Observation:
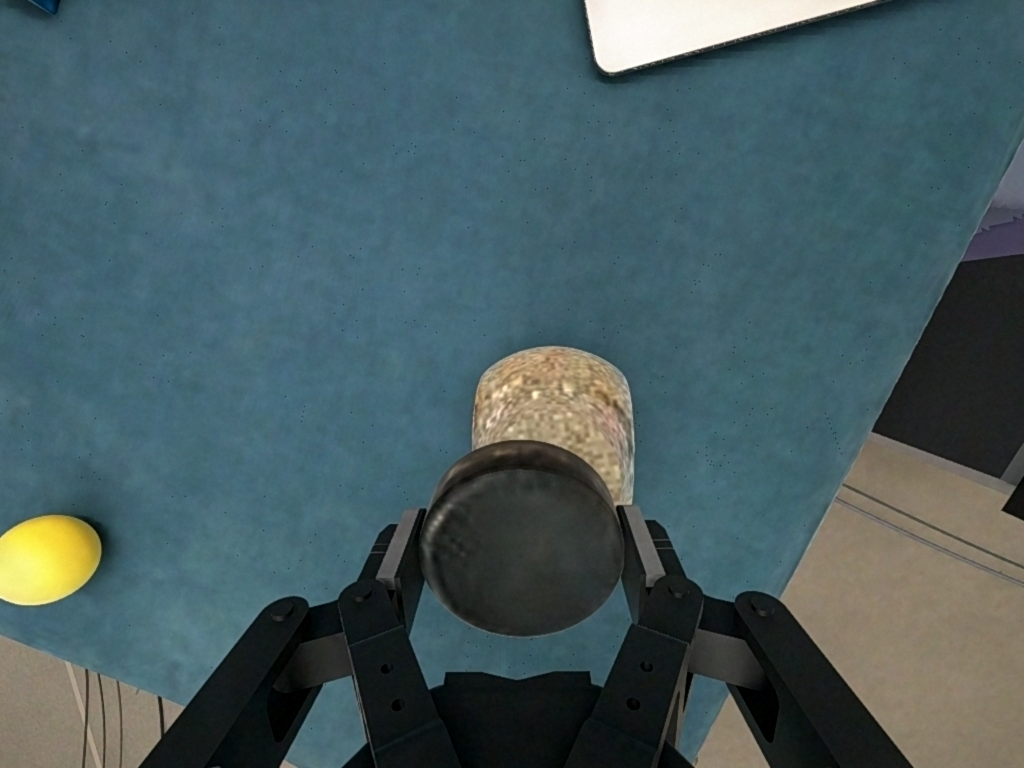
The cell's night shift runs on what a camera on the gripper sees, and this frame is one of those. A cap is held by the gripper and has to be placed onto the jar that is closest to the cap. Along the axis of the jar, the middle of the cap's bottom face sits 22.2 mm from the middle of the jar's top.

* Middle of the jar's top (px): [551, 482]
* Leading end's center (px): [521, 523]
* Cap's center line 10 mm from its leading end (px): [521, 541]
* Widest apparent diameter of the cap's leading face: 187 px
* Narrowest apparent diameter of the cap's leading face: 158 px
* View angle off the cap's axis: 35.3 deg
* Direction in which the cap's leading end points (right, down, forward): [0.03, -0.33, 0.94]
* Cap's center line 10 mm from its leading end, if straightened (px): [519, 536]
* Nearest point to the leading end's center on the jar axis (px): [551, 503]
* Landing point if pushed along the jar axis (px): [525, 500]
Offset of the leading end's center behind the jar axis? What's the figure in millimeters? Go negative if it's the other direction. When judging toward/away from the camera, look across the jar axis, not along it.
8.3
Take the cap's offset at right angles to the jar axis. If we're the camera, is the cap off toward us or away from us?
away from us
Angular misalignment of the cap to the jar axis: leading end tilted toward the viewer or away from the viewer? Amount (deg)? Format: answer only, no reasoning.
11.4 deg toward
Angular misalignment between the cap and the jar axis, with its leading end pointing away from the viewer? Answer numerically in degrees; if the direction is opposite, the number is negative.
-11.4
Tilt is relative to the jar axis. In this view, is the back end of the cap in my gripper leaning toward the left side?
No
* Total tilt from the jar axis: 11.9 deg
